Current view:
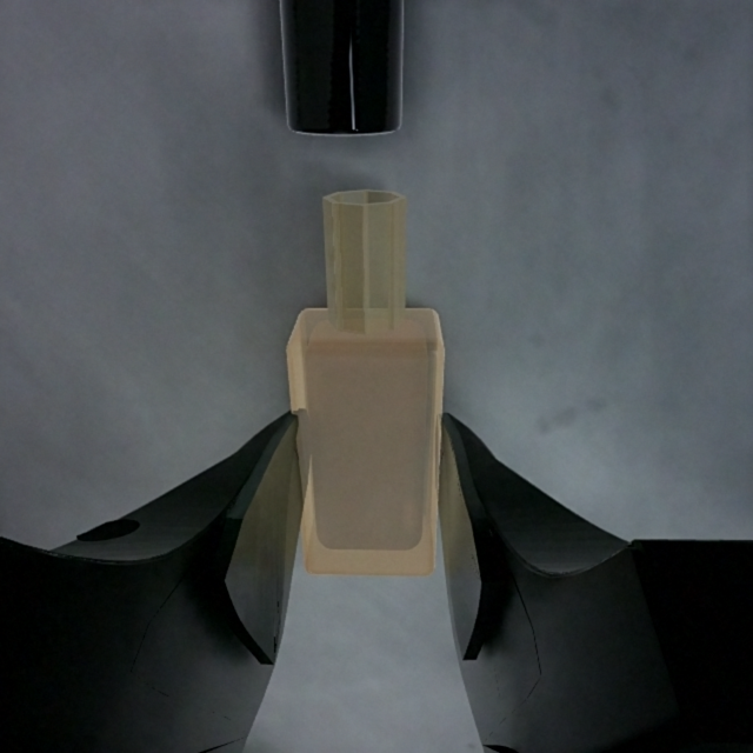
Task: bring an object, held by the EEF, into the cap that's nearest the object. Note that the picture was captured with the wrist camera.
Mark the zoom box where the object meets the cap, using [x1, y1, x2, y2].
[110, 0, 550, 440]
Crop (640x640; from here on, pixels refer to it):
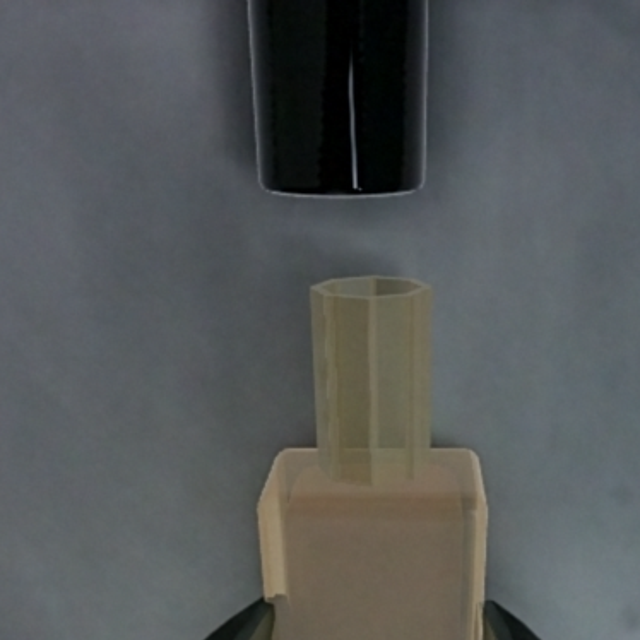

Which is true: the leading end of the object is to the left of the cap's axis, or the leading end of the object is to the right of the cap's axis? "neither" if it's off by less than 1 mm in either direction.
right

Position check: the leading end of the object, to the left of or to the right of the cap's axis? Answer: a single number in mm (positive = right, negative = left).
4

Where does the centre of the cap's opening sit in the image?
[342, 189]

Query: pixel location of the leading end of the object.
[371, 286]

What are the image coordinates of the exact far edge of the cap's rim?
[343, 182]

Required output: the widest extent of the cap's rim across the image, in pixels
138 px

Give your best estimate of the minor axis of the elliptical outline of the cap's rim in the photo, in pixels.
14 px

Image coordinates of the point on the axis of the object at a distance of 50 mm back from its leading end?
[376, 602]

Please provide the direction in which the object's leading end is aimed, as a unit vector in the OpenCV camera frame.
[-0.01, -0.89, -0.45]

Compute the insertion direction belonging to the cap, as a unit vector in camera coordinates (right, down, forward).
[0.00, -0.89, -0.46]

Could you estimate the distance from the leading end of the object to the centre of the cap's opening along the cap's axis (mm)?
12 mm

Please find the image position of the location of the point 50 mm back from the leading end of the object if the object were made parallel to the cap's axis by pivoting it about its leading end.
[373, 600]

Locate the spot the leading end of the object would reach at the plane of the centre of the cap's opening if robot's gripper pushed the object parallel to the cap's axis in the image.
[370, 189]
